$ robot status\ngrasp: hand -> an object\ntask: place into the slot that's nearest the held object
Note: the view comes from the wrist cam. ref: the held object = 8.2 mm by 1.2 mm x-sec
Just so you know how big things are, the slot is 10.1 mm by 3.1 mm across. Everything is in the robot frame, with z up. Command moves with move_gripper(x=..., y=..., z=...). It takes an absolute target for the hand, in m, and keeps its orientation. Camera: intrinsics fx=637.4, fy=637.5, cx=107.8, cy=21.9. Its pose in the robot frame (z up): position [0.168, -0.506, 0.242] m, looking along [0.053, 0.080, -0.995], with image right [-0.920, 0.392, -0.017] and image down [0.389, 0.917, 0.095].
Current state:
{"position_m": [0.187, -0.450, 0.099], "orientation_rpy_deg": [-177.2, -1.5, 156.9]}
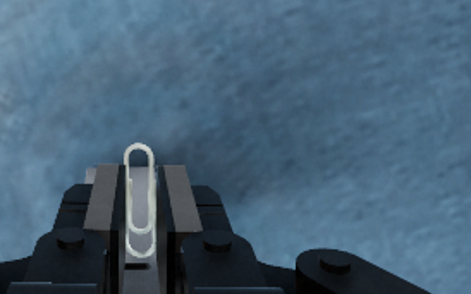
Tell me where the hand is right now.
[0.187, -0.450, 0.099]

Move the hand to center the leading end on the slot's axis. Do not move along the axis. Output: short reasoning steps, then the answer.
Now at [0.187, -0.450, 0.099]
Move by [0.003, -0.001, 0.000]
x: 0.187 + 0.003 = 0.190
y: -0.450 - 0.001 = -0.451
z: 0.099 + 0.000 = 0.099
Answer: move_gripper(x=0.190, y=-0.451, z=0.099)

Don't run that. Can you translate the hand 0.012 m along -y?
move_gripper(x=0.187, y=-0.462, z=0.099)
